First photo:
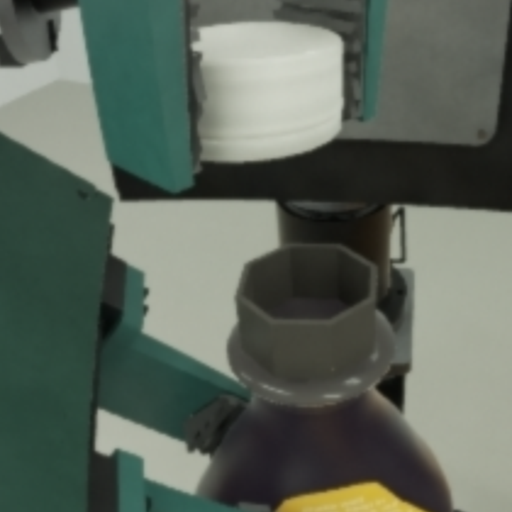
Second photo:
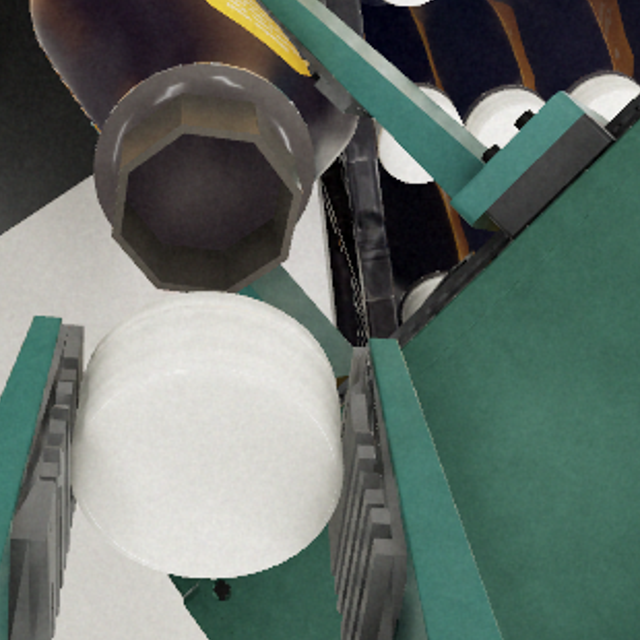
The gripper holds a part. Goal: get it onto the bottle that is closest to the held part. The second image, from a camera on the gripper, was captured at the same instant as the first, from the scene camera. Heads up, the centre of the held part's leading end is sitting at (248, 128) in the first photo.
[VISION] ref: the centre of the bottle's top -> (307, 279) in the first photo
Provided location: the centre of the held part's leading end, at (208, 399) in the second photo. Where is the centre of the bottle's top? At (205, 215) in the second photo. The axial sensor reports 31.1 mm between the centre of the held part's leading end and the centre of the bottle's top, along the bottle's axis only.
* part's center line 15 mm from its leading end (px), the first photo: (246, 56)
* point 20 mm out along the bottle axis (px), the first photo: (303, 196)
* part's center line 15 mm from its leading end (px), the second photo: (205, 464)
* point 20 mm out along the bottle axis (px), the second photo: (209, 274)
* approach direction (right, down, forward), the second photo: [0.01, -0.53, 0.85]
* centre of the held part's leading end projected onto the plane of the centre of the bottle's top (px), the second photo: (202, 295)
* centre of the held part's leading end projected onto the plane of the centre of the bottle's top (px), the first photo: (260, 256)

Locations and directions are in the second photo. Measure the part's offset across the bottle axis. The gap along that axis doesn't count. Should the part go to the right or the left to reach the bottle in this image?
The right

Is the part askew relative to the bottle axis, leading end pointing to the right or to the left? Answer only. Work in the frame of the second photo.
right

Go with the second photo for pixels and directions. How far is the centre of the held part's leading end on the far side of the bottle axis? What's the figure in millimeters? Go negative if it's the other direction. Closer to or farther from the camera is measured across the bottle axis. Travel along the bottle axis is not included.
14.7

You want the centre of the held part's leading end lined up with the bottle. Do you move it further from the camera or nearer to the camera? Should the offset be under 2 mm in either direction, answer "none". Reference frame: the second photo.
nearer
